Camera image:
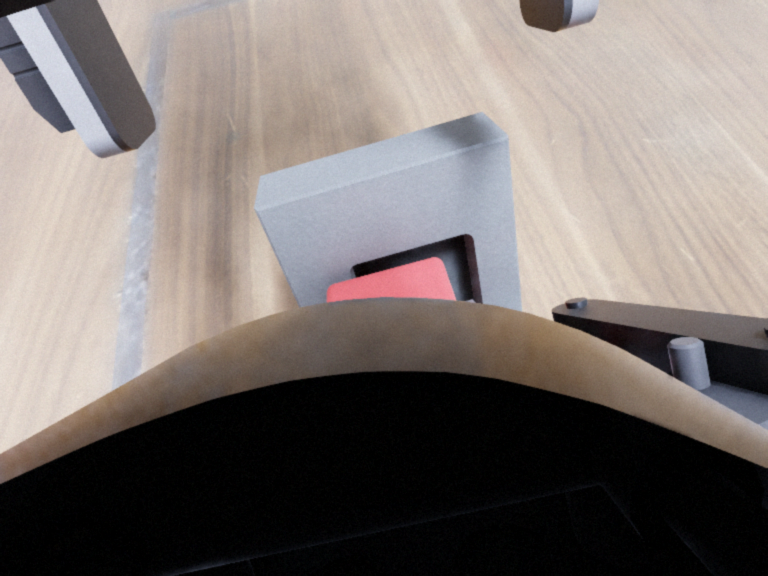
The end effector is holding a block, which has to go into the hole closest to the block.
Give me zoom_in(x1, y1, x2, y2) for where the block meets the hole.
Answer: zoom_in(270, 140, 580, 450)
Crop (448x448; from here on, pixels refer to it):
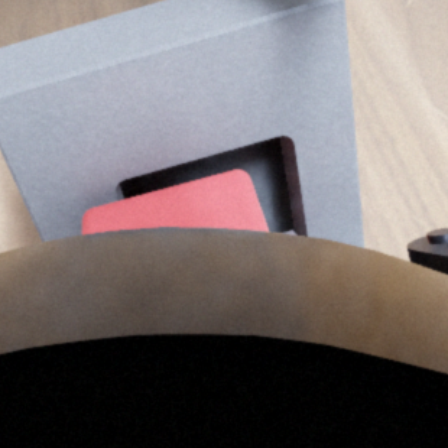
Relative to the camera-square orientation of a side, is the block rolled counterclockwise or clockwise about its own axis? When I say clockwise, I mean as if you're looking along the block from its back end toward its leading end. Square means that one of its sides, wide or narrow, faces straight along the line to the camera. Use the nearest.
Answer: Counterclockwise
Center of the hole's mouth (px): (219, 229)
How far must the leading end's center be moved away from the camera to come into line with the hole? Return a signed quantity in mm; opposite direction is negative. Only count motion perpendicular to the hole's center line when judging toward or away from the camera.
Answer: -1
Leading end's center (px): (182, 249)
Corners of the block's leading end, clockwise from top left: (81, 207), (244, 163), (272, 286), (129, 322)
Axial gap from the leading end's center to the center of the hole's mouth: 3 mm
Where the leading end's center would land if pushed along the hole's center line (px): (180, 242)
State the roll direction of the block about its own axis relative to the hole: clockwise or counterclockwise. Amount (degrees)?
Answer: Counterclockwise, 1°
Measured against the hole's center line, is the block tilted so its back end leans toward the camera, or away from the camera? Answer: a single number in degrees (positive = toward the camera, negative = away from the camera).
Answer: 1
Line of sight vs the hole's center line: 39°
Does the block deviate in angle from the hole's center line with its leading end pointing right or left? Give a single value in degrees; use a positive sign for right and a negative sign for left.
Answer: 3
